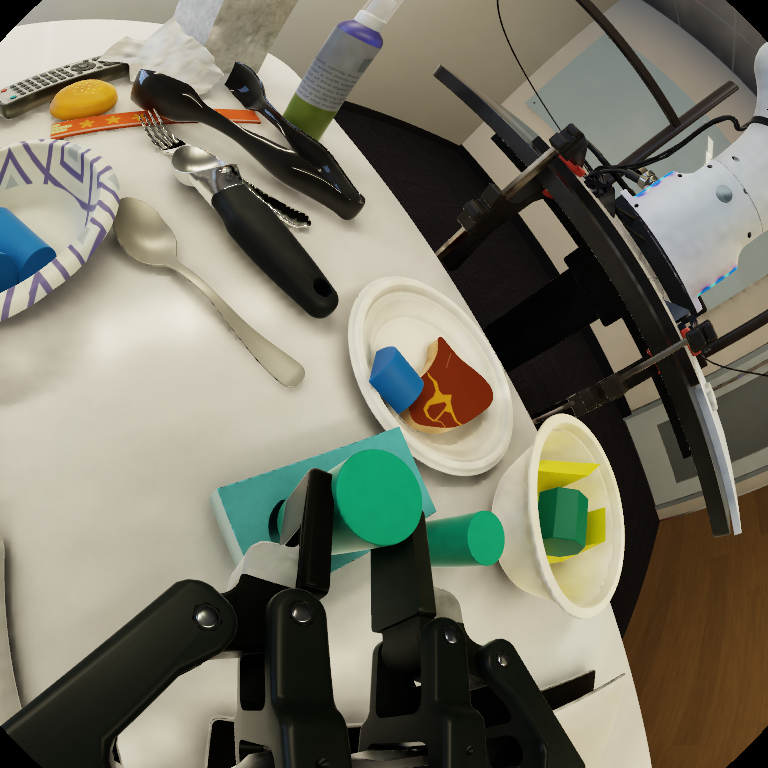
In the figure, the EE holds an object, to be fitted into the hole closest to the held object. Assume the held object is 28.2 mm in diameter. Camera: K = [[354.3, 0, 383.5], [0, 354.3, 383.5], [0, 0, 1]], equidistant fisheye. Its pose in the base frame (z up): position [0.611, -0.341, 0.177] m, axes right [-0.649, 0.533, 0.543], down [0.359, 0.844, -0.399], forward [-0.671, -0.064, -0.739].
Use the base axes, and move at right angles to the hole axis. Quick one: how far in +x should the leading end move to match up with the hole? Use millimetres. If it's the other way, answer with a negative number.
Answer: 3.1
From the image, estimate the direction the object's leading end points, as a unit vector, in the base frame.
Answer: [0.03, 0.07, -1.00]
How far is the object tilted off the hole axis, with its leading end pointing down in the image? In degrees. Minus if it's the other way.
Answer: 4.1
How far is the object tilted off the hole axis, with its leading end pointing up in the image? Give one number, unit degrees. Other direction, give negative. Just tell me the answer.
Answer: -4.1
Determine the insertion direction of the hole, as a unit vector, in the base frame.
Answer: [0.00, 0.00, -1.00]
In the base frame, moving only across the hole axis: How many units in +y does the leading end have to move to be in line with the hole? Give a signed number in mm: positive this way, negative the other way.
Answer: -0.3
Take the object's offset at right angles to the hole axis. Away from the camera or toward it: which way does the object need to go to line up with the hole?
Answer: toward
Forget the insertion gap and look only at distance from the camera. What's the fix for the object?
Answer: Move it toward the camera.
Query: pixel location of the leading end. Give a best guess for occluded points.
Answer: [309, 524]
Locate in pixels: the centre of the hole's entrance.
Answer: [302, 527]
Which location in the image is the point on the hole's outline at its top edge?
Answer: [296, 494]
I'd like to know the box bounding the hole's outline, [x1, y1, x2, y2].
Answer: [268, 494, 333, 562]
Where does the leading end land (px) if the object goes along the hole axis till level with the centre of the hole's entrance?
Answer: [308, 524]
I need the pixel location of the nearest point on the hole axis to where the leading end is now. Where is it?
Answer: [303, 527]
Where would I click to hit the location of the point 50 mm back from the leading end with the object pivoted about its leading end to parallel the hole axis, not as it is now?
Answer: [371, 513]
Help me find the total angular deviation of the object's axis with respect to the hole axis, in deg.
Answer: 4.1°
